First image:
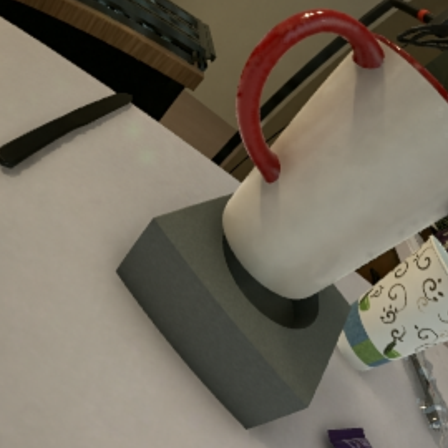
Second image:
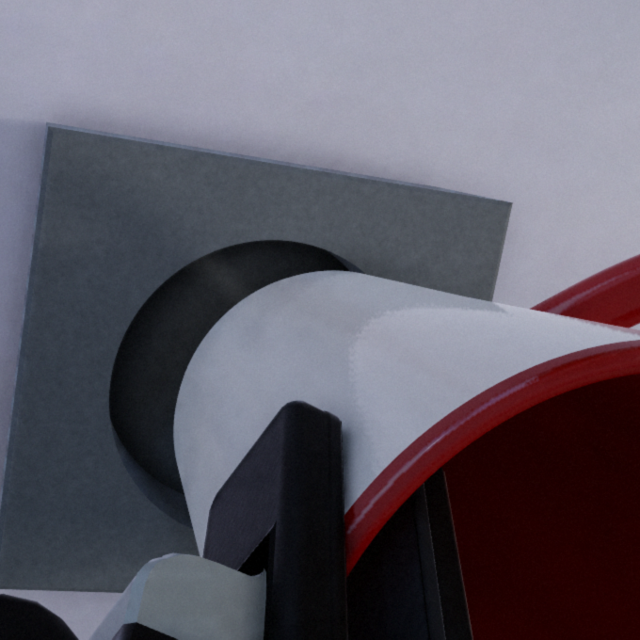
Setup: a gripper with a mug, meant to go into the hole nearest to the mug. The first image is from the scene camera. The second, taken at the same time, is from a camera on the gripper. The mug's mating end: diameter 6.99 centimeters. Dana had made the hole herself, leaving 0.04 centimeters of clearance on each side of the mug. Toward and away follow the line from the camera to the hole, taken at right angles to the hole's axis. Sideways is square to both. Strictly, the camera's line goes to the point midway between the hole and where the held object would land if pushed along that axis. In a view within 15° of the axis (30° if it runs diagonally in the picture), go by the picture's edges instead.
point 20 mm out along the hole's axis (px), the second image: [290, 423]
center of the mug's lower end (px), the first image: [271, 246]
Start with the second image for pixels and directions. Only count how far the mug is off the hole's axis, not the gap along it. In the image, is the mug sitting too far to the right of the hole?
Yes
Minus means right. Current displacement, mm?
-10 mm
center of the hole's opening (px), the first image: [275, 269]
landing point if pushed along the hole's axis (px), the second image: [311, 406]
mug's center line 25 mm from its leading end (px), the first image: [304, 217]
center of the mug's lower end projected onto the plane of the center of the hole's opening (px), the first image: [264, 253]
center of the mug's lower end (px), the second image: [318, 415]
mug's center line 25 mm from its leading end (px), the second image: [359, 454]
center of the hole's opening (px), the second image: [267, 395]
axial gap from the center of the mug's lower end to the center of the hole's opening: 6 mm
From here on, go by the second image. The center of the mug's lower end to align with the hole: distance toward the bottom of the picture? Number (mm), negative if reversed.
-4
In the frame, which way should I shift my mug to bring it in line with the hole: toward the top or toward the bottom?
top
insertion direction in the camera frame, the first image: [-0.71, 0.52, 0.47]
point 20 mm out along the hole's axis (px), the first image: [302, 249]
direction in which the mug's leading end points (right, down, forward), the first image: [-0.68, 0.55, 0.48]
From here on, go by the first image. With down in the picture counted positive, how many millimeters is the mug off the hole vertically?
-11 mm
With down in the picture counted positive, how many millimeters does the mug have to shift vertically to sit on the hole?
11 mm
